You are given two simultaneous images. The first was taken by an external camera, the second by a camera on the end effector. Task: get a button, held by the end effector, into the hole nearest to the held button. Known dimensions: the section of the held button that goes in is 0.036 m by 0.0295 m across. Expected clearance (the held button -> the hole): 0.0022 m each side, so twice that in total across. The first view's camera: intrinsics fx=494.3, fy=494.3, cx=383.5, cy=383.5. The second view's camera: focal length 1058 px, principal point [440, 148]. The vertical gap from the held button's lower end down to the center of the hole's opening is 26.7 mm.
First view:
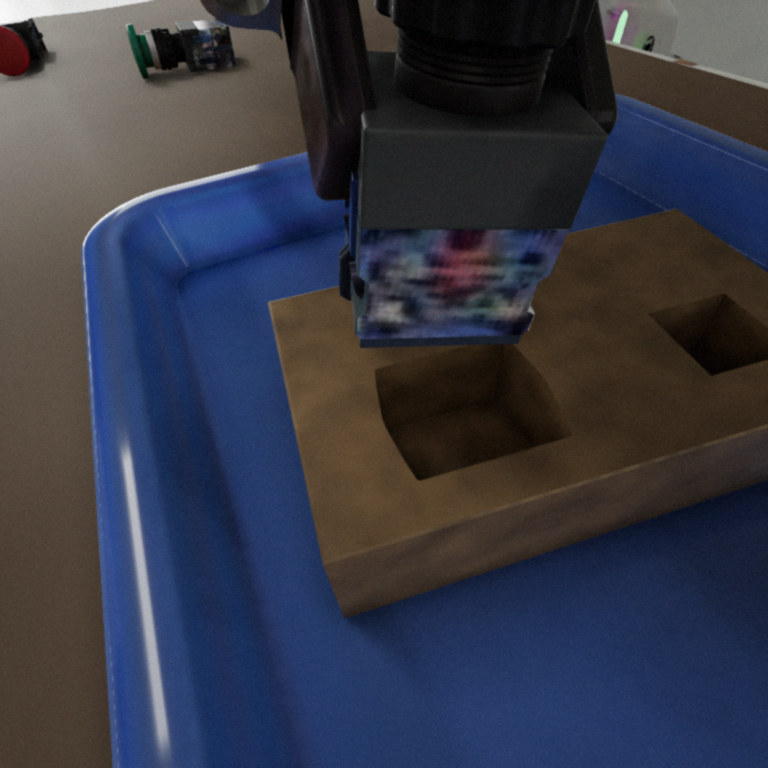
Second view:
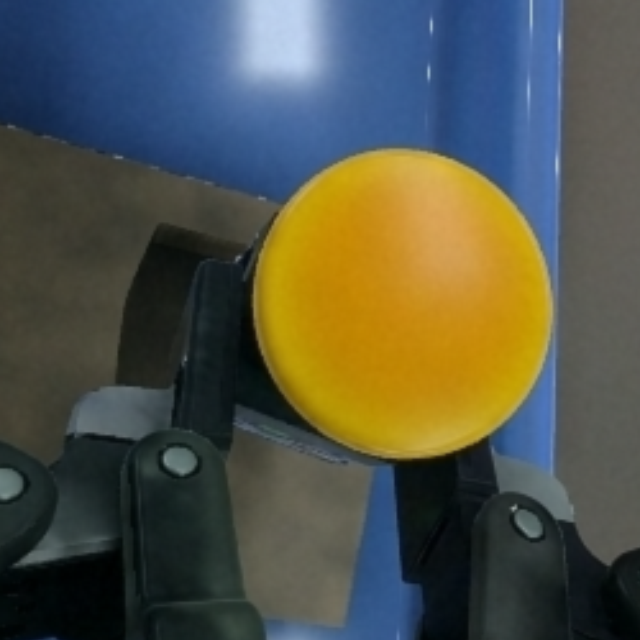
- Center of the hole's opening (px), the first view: [466, 400]
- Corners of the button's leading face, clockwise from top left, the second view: [227, 258], [393, 327], [343, 468], [166, 400]
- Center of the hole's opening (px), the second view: [222, 322]
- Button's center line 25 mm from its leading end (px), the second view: [316, 346]
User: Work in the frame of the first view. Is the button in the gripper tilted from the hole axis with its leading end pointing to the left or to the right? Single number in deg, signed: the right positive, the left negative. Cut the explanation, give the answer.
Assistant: -8
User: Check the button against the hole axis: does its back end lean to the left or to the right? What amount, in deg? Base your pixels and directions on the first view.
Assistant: 8 degrees right
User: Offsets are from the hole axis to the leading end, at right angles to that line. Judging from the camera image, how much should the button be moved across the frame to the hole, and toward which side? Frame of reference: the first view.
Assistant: 9 mm toward the right
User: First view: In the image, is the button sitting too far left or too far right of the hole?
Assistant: Left
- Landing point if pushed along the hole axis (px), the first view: [428, 385]
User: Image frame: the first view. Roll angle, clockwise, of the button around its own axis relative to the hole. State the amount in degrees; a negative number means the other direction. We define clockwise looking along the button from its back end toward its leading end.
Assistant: 10
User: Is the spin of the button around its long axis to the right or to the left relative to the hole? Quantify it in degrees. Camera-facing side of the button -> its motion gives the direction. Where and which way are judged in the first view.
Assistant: 10 degrees left
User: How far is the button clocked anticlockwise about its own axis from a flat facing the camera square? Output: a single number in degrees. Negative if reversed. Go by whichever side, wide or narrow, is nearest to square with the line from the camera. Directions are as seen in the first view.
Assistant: 16
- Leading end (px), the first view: [428, 297]
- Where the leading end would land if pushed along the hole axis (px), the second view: [245, 364]
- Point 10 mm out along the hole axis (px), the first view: [468, 371]
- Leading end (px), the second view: [285, 362]
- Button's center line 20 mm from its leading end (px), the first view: [444, 206]
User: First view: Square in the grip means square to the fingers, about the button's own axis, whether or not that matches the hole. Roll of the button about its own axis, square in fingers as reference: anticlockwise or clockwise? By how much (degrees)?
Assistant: 10 degrees clockwise
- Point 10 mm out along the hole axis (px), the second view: [235, 319]
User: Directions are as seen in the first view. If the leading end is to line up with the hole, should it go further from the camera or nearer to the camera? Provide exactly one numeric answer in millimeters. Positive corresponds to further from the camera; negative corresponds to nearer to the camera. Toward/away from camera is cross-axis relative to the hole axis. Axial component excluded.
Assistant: -4
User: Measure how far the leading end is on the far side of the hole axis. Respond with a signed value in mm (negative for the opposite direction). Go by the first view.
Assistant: 4
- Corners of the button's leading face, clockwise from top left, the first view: [338, 257], [493, 256], [530, 343], [347, 349]
